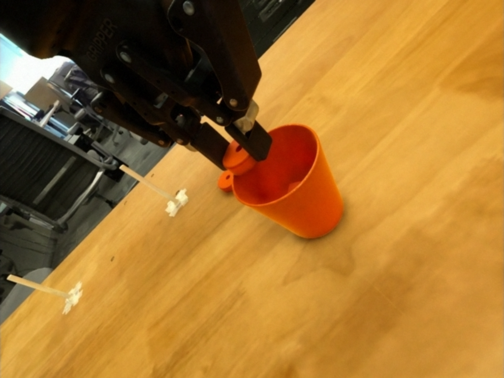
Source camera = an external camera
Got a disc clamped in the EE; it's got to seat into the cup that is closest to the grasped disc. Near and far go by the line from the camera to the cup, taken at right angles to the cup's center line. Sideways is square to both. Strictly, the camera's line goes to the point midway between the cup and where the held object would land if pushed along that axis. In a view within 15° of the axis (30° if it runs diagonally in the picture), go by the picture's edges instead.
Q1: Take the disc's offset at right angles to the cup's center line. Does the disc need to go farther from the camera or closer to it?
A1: Closer to the camera, by 11.0 mm.
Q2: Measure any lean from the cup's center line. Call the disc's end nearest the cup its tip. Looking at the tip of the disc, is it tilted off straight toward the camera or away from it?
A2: Toward
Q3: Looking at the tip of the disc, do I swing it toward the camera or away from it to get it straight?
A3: Away
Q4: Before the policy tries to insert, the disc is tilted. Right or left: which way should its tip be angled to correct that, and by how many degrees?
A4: Left, 4 degrees
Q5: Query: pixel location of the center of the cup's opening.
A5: (271, 162)
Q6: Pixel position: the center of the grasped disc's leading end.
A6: (247, 155)
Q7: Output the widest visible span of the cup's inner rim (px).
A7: 98
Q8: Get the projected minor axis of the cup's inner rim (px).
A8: 60
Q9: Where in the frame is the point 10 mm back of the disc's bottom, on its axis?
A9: (239, 148)
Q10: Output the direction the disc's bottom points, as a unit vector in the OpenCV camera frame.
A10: [0.64, 0.51, 0.58]
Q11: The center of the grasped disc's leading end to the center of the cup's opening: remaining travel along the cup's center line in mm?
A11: 11.8 mm
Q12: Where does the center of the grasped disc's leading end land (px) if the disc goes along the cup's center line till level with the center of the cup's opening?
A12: (256, 164)
